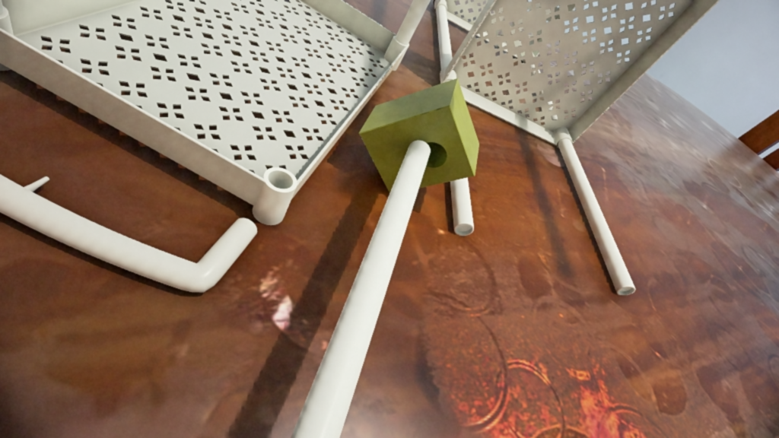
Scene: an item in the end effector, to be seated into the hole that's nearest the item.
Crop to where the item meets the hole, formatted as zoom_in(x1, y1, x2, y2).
zoom_in(360, 90, 470, 200)
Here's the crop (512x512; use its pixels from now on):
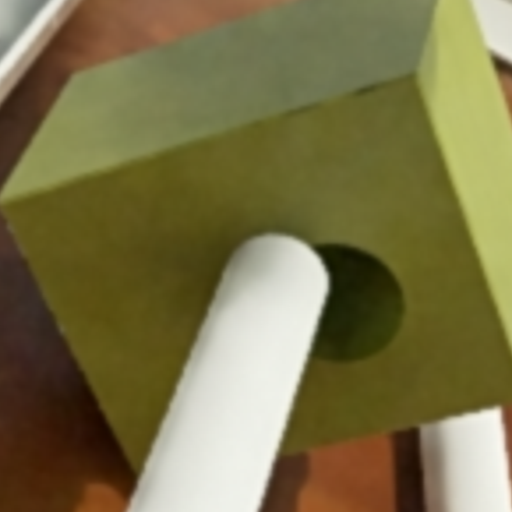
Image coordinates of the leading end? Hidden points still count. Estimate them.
(276, 279)
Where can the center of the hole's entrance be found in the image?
(336, 304)
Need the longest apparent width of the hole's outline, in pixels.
137 px
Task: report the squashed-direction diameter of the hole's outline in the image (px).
117 px
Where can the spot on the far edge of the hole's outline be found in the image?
(318, 358)
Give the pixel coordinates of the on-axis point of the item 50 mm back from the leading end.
(208, 468)
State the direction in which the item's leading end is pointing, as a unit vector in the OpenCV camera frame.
[0.24, -0.63, 0.74]
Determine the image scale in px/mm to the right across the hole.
6.5
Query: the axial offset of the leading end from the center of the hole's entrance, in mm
2.2 mm
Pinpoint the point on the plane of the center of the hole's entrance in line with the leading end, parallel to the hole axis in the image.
(279, 272)
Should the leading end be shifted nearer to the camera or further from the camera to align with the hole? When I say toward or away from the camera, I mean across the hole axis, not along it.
further
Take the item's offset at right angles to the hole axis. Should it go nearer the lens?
No
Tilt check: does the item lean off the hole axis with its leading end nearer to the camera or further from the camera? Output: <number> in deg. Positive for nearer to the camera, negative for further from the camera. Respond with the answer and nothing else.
-1
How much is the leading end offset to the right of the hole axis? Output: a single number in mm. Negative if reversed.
-9.9
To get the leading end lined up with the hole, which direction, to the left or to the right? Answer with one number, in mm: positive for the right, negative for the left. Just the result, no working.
9.9
